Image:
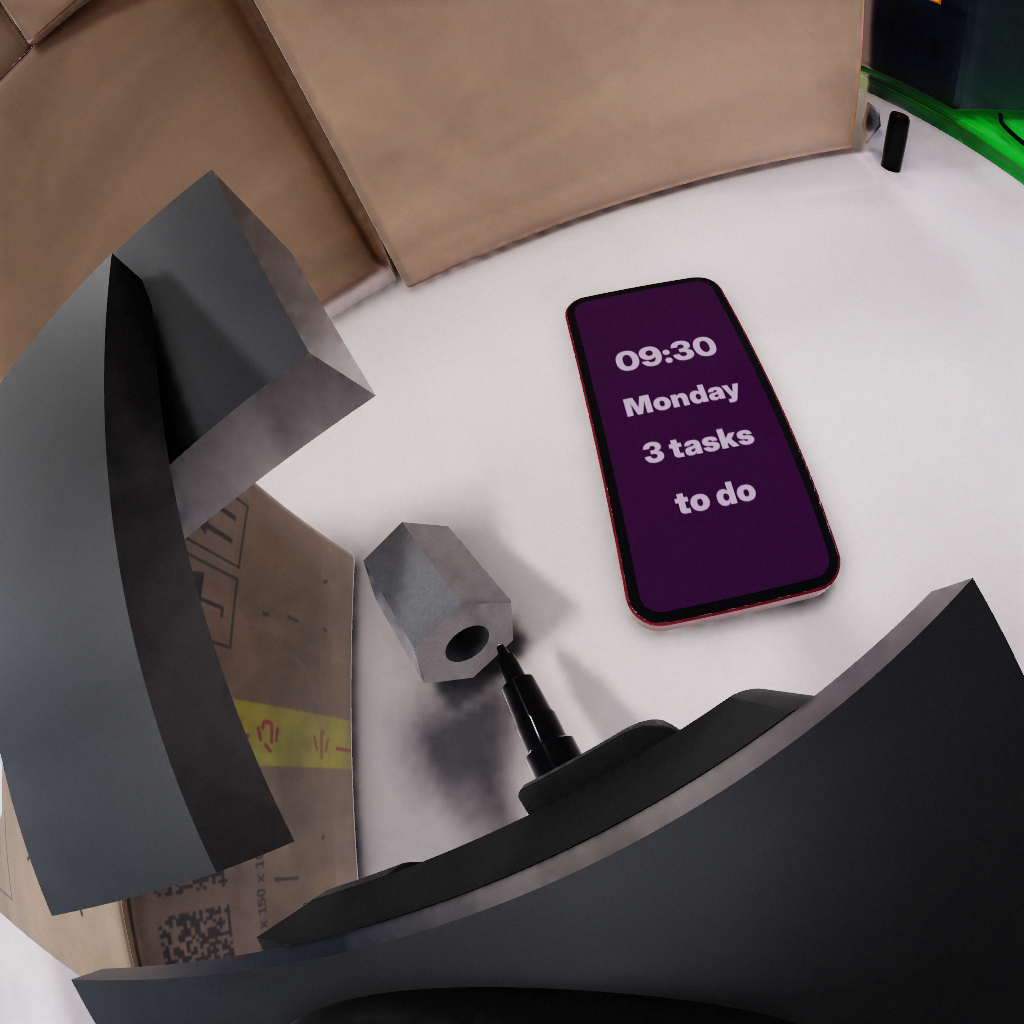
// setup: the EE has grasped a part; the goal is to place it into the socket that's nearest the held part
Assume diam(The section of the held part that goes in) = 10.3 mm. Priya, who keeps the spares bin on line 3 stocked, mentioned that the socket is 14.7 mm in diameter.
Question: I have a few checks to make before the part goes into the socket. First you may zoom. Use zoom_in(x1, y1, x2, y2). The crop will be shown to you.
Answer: zoom_in(440, 540, 650, 750)
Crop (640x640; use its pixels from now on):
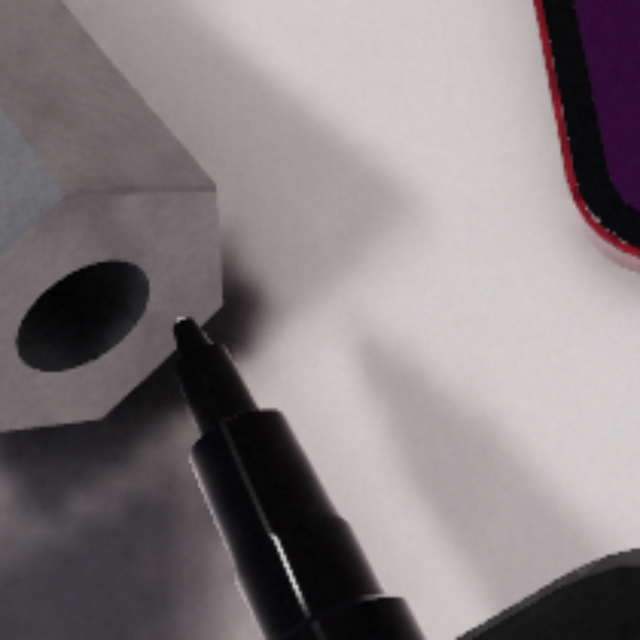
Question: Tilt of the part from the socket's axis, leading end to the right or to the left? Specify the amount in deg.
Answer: 11° right
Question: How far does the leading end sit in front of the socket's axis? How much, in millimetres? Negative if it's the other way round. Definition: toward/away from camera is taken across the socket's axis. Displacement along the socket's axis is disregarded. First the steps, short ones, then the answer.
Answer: Leading end at [179, 316], socket at [84, 317]
Gap along the axis ≈ 2.9 mm
Pushed straight in, it lands at [165, 297]
Its miss has a component of 31.8 px away from the viewer
Scale that way ≈ 5.68 px/mm
Offset = 31.8 / 5.68 = 5.6 mm
Answer: -5.6
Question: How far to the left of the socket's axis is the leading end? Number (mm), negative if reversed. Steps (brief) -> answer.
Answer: Leading end at [179, 316], socket at [84, 317]
Gap along the axis ≈ 2.9 mm
Pushed straight in, it lands at [165, 297]
Its miss has a component of 76.7 px to the right
Scale that way ≈ 10.09 px/mm
Offset = 76.7 / 10.09 = 7.6 mm
Answer: -7.6
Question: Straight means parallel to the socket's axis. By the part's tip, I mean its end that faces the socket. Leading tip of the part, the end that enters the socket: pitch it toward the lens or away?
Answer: Away
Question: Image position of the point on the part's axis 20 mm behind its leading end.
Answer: [259, 482]
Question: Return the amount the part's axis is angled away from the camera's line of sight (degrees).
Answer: 60
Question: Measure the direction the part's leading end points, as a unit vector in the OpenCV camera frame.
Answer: [-0.38, -0.63, 0.68]
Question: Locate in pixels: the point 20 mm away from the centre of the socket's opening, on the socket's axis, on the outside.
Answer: [190, 464]
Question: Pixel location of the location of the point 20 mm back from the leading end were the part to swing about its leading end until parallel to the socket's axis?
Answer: [291, 458]
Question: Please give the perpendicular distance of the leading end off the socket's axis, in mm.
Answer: 9.4
